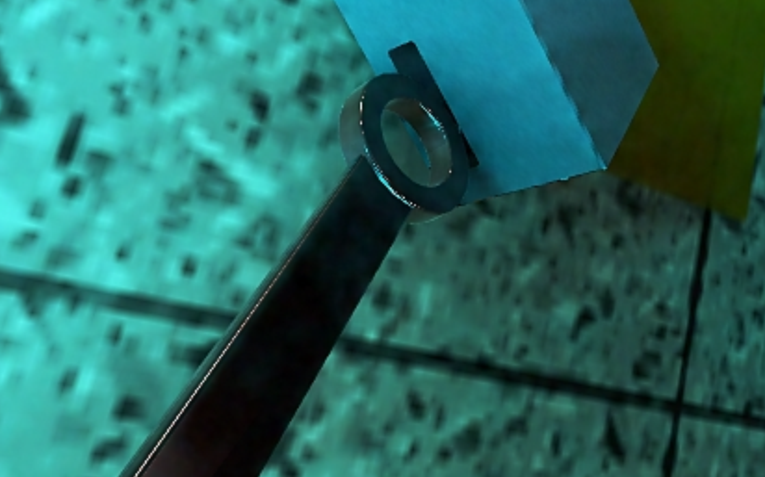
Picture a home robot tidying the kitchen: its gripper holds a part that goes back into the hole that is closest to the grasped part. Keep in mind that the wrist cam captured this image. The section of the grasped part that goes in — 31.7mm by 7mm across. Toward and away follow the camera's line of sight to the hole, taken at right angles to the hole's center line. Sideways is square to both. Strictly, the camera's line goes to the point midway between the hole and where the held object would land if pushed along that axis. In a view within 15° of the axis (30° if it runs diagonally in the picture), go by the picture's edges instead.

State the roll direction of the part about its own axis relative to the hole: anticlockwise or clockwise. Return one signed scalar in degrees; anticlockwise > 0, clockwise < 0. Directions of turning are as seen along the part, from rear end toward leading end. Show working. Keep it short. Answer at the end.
Across its leading end, its midline runs from (412, 85) to (450, 131)
Matched to the hole, that would run from (416, 84) to (447, 133)
So it's rolled about 9° anticlockwise
=> +9

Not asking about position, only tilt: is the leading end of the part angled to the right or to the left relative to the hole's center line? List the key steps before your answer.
Leading end at (431, 108)
50 mm back along its center line: (337, 254)
If it were straight, that would be at (308, 234)
The difference has a component of 33.4 px to the right
At about 5.74 px/mm, that's 33.4 / 5.74 = 5.8 mm
Its rear end leans asin(5.8 / 50) = 7° that way, so its leading end points to the left
=> Left
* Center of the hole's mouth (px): (434, 108)
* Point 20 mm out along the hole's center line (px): (392, 151)
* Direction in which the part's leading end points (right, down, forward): [0.33, -0.52, 0.79]
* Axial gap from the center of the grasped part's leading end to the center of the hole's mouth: 1.0 mm
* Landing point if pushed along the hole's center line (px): (433, 107)
